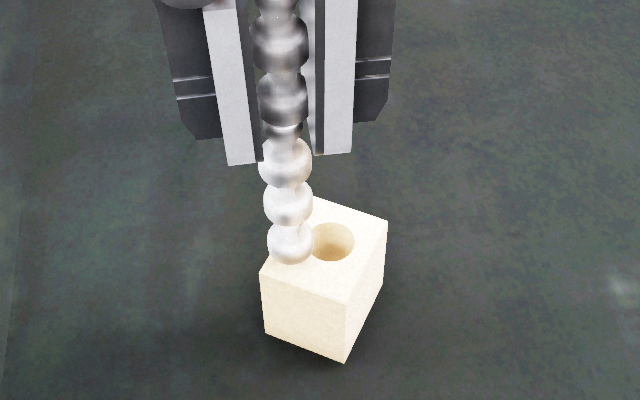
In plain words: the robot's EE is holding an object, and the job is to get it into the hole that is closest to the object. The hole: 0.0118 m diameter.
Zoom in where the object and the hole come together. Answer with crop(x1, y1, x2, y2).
crop(230, 110, 430, 310)
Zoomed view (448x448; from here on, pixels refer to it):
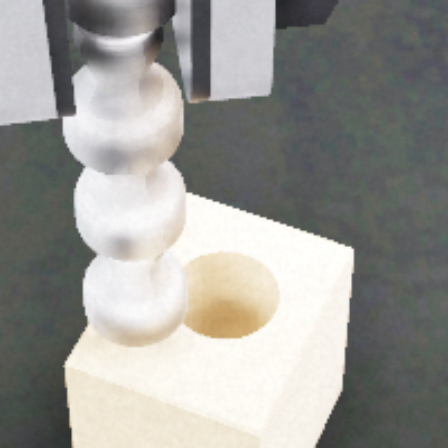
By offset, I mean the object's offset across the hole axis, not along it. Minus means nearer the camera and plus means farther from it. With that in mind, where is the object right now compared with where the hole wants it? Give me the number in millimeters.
-1 mm
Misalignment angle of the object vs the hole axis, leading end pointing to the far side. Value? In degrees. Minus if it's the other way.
4
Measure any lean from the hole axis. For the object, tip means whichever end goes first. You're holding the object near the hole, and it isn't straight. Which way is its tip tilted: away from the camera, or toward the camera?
away
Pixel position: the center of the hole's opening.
[224, 294]
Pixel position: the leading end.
[136, 305]
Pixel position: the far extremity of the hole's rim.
[223, 251]
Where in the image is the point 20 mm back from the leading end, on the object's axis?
[130, 194]
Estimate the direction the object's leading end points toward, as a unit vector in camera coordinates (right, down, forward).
[0.00, 0.58, 0.81]
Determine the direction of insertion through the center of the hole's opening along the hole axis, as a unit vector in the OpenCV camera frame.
[0.01, 0.64, 0.77]
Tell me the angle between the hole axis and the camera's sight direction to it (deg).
37 degrees
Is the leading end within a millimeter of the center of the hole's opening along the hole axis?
Yes
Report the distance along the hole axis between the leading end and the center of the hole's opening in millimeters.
0 mm
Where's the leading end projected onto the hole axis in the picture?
[224, 292]
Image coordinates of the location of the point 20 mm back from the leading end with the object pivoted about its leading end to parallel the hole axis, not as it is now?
[129, 182]
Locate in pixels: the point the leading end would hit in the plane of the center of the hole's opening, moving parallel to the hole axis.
[136, 307]
